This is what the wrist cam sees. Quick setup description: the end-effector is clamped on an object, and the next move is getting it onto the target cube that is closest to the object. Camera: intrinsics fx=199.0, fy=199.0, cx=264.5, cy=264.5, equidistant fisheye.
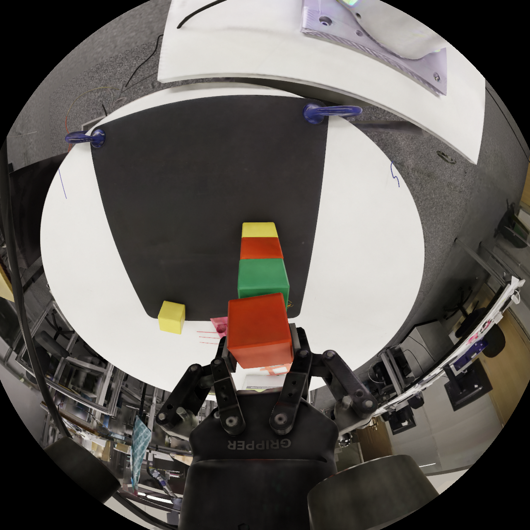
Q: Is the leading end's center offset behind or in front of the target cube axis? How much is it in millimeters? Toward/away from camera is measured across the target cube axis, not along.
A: 0 mm
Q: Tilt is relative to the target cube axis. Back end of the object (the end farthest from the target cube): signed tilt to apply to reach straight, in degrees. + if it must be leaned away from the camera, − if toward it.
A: -4.8°
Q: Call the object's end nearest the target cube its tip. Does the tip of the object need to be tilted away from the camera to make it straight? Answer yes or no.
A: yes
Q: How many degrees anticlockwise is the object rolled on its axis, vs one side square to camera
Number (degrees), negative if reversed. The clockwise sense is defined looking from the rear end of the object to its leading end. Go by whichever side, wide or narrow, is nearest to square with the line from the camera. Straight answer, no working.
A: 7.3
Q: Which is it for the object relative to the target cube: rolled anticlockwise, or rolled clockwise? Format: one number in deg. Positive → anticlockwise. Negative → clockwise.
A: 9.5
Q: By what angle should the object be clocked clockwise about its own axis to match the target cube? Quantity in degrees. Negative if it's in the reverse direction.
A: 9.5
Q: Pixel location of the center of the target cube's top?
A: (263, 305)
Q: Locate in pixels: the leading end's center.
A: (259, 311)
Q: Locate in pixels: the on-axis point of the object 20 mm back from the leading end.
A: (260, 328)
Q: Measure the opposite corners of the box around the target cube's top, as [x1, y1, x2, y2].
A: [238, 286, 289, 321]
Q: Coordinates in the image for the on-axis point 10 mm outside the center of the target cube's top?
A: (264, 313)
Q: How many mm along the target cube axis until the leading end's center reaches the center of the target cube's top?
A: 7 mm
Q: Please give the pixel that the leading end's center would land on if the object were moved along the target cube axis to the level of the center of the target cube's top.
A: (259, 305)
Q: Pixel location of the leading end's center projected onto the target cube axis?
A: (264, 310)
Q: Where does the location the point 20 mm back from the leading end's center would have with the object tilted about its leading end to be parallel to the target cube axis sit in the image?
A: (260, 327)
